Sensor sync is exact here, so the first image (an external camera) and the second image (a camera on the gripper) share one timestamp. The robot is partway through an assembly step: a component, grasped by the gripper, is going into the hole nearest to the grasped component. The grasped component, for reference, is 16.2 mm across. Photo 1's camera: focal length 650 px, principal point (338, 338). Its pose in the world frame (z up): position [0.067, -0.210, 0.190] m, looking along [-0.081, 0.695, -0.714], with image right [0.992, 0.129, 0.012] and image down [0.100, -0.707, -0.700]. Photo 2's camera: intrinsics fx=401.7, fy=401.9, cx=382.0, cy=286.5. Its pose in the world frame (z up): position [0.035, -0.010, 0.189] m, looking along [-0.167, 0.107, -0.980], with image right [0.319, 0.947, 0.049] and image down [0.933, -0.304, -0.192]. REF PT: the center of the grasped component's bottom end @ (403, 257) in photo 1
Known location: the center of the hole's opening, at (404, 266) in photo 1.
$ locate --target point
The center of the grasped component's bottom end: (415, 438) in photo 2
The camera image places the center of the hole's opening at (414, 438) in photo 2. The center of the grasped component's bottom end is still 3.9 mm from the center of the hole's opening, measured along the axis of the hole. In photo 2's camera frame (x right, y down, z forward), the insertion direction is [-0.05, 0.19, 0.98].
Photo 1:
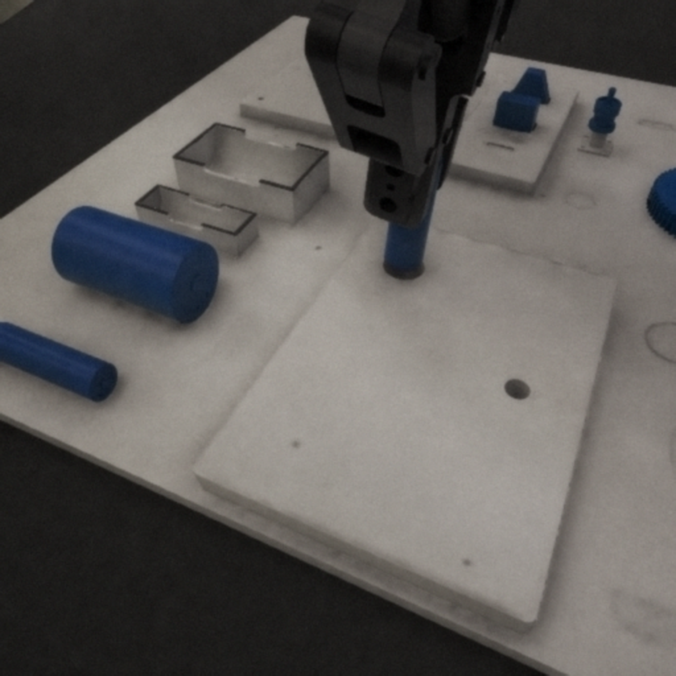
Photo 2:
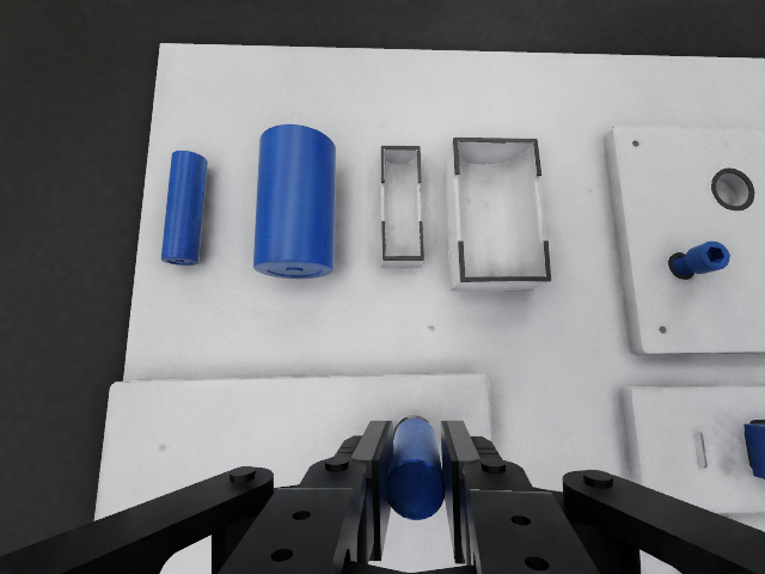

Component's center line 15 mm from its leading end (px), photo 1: (407, 231)
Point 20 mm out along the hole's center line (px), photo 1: (408, 226)
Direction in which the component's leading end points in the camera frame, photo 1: [-0.03, 0.57, 0.82]
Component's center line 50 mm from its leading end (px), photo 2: (414, 488)
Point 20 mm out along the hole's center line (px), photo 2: (421, 448)
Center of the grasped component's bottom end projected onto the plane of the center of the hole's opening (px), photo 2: (414, 436)
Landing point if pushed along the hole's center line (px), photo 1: (402, 265)
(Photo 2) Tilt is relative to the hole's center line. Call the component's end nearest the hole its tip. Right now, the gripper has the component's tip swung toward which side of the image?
Right
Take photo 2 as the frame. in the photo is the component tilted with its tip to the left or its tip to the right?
right
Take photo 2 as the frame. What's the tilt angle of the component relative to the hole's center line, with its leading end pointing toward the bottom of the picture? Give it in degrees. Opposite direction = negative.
-5
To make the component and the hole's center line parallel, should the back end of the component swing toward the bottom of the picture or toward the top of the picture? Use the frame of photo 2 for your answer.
Up
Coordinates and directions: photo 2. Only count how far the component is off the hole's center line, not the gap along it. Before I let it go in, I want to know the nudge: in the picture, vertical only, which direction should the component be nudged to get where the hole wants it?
Down
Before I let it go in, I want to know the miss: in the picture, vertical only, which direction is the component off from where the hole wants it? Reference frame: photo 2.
Up
